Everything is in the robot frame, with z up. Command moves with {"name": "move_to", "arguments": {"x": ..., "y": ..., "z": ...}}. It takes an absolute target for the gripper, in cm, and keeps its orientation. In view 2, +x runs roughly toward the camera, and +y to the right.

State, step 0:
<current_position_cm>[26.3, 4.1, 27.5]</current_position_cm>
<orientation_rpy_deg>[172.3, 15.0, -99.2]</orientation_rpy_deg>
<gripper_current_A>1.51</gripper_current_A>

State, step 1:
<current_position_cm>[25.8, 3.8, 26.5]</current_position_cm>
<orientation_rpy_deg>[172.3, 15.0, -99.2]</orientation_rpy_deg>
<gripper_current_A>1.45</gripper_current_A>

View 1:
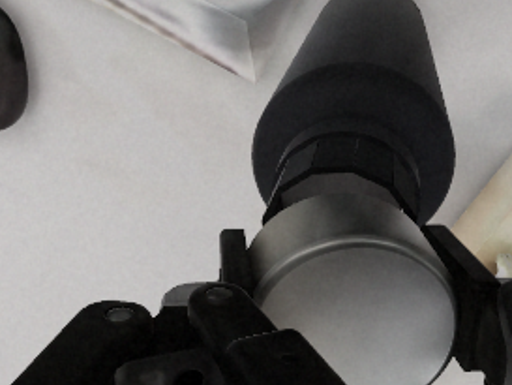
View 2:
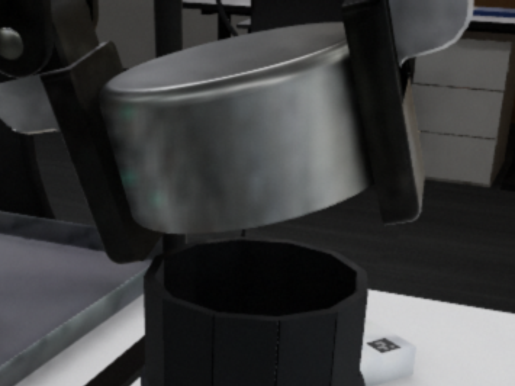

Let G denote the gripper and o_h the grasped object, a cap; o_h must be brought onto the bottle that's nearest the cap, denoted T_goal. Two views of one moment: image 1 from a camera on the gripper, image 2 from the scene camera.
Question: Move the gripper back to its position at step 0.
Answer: {"name": "move_to", "arguments": {"x": 26.3, "y": 4.1, "z": 27.5}}
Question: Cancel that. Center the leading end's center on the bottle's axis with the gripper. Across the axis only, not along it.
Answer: {"name": "move_to", "arguments": {"x": 26.2, "y": 3.8, "z": 26.5}}
